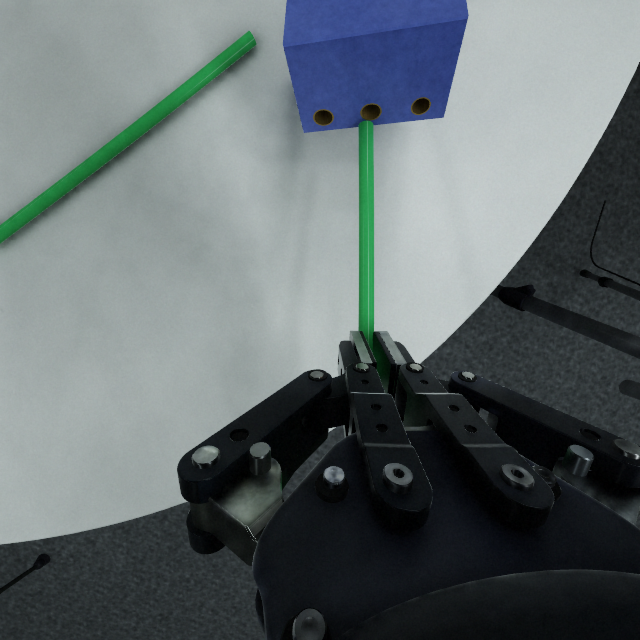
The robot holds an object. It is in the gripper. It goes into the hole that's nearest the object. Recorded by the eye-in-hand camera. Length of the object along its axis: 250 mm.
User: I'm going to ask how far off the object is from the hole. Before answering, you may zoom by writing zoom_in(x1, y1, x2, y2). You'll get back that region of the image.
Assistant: zoom_in(320, 80, 420, 180)
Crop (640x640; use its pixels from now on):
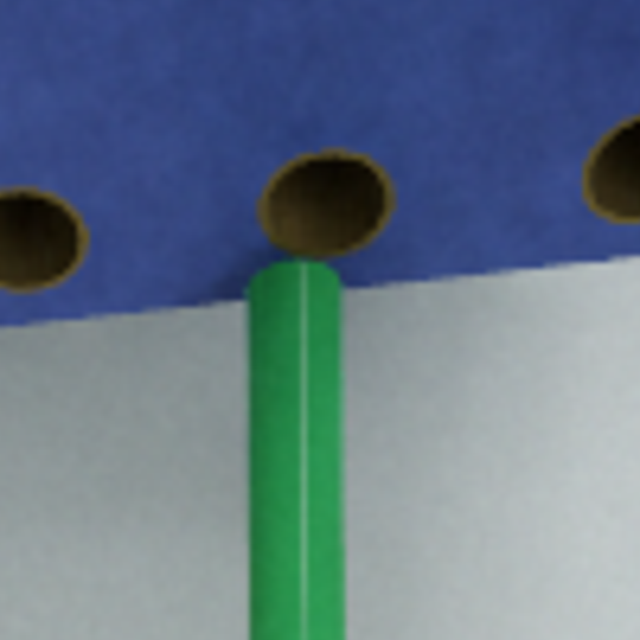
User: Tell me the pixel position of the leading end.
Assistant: (294, 291)
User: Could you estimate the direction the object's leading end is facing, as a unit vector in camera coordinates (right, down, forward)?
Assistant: [0.02, -0.99, 0.11]
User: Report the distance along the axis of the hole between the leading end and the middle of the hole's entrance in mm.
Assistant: 2.5 mm
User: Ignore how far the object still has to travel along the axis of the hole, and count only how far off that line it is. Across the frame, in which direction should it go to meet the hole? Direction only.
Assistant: right
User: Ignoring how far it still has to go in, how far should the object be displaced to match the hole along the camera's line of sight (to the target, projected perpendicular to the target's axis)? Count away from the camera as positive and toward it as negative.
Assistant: -6.0 mm
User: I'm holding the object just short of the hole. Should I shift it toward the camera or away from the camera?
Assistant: I should shift it toward the camera.
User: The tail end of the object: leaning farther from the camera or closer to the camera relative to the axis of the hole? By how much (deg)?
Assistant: Farther, 11°
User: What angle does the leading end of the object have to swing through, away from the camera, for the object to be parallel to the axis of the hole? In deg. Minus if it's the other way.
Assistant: 11
